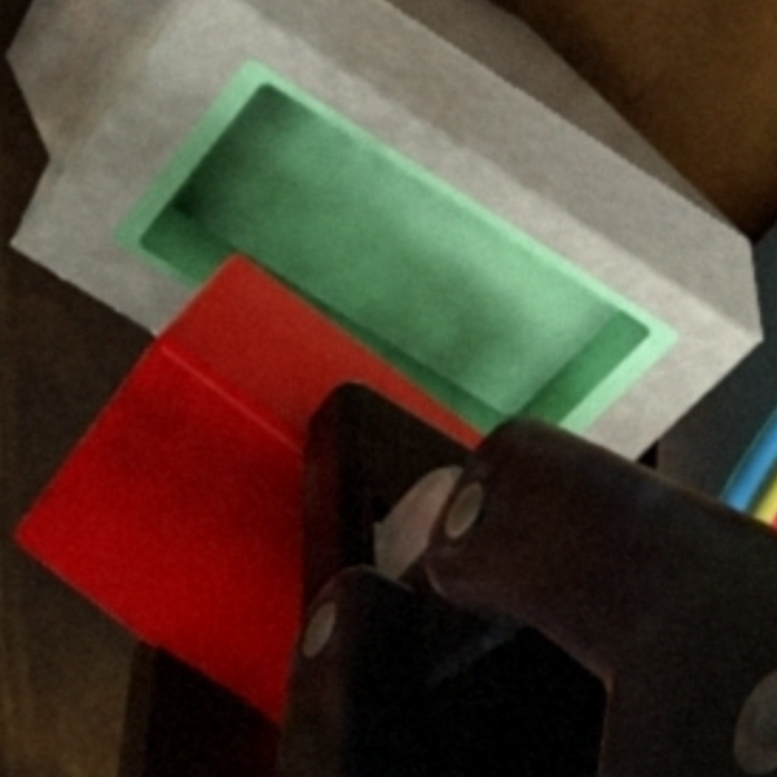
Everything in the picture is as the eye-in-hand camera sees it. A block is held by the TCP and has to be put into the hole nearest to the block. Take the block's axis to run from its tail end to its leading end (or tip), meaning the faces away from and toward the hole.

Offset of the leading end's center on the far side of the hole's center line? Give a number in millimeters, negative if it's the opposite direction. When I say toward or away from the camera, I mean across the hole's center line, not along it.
-0.4
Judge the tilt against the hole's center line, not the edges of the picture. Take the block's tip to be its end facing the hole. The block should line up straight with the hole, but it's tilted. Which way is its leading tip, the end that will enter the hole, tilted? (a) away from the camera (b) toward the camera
a
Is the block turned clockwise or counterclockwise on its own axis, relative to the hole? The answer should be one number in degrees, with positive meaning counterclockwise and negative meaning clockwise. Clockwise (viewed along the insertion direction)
2
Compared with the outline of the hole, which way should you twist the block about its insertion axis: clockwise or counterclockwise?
Twist it clockwise.
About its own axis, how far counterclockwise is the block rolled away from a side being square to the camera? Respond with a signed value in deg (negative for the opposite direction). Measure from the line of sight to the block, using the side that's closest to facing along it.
-12
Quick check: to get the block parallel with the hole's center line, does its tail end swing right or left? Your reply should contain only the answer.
Right
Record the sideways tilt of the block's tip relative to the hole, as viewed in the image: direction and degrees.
Right, 8°
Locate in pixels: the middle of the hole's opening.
(392, 286)
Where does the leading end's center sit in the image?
(378, 501)
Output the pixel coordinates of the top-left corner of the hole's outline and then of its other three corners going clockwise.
(262, 78), (654, 330), (509, 473), (135, 243)
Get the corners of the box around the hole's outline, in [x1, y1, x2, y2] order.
[135, 78, 654, 473]
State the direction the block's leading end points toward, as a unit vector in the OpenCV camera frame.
[0.27, -0.26, 0.93]
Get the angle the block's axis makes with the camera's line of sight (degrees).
27°
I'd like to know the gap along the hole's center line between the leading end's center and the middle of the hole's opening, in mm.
43.1 mm
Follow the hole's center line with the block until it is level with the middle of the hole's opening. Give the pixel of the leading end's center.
(407, 286)
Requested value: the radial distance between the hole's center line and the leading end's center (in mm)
1.9 mm
